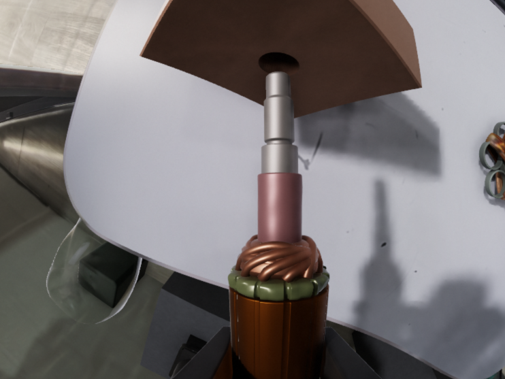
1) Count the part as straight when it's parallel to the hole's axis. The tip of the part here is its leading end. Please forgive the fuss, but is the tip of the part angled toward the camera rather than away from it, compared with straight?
Yes
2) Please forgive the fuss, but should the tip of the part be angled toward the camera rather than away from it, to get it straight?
No
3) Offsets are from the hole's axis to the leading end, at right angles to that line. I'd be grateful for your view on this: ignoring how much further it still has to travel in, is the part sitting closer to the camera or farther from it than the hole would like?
closer
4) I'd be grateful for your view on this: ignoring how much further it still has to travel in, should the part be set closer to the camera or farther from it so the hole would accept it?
farther
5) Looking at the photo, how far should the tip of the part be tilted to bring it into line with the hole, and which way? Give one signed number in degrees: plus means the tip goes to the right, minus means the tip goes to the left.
9°
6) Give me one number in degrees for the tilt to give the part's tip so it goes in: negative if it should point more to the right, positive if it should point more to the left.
-9°
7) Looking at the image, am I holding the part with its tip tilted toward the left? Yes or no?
Yes
